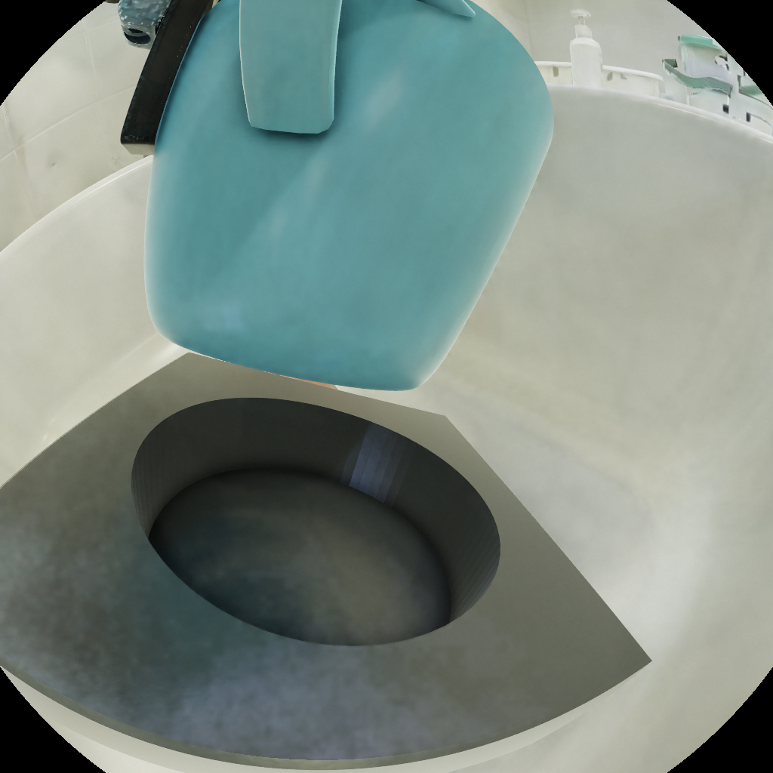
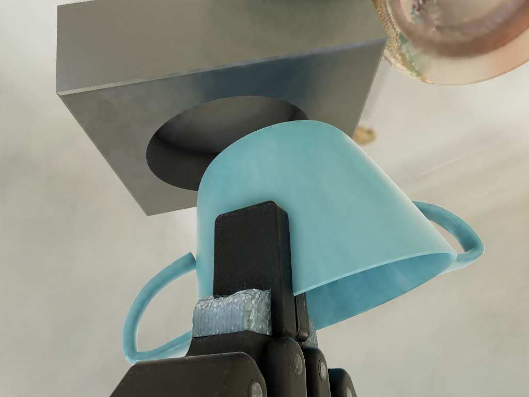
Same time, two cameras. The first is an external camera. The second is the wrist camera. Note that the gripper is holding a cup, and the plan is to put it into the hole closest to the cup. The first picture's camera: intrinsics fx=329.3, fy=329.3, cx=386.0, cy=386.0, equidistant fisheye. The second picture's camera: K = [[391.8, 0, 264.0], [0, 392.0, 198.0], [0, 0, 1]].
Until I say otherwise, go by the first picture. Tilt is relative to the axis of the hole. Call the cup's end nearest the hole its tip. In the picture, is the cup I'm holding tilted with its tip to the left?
No
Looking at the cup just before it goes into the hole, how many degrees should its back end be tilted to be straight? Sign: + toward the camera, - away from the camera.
+6°
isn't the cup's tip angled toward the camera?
yes
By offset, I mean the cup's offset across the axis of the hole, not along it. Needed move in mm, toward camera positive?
15.0 mm
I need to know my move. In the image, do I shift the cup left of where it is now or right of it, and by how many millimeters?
Right of it, 15.1 mm
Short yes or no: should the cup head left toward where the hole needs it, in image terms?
No
